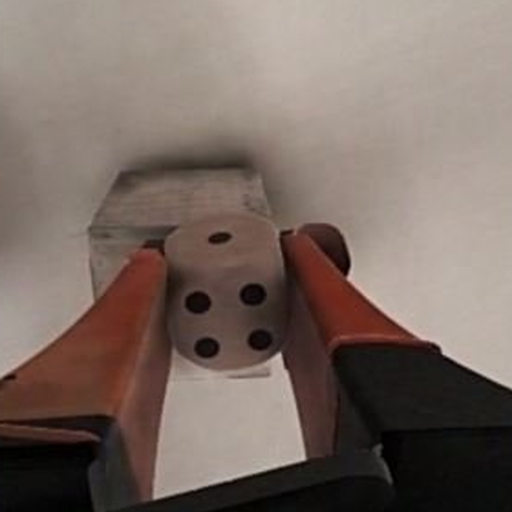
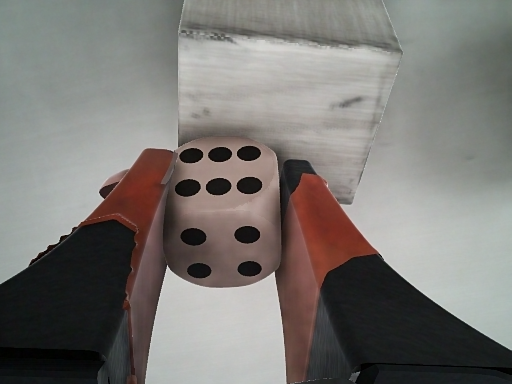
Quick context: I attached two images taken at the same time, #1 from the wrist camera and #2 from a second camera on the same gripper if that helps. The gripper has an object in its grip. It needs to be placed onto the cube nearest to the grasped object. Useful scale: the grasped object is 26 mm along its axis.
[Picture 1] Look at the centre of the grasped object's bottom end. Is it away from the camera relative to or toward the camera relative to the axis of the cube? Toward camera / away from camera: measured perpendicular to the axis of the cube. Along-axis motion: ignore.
Toward
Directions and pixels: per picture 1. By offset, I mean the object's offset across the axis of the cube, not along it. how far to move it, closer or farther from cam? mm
farther, 15.3 mm
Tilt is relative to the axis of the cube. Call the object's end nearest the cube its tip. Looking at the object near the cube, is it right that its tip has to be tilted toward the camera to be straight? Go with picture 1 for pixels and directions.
No
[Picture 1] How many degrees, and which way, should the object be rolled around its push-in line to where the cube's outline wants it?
8° clockwise.
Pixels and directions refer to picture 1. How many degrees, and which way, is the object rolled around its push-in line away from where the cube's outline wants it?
8° counterclockwise.
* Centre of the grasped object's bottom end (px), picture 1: (226, 259)
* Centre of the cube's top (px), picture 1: (183, 308)
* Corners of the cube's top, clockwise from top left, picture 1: (84, 228), (274, 223), (271, 379), (100, 385)
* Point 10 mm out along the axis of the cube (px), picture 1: (181, 330)
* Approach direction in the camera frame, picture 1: [-0.05, -0.29, 0.96]
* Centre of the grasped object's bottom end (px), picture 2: (225, 175)
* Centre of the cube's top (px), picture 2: (278, 132)
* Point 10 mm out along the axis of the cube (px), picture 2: (279, 160)
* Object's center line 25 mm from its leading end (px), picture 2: (222, 249)
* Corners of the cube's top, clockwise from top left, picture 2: (176, 31), (406, 52), (353, 206), (177, 195)
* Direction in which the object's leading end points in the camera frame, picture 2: [-0.02, -0.68, 0.73]
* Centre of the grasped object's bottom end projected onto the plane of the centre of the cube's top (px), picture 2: (225, 173)
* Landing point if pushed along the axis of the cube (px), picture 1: (226, 257)
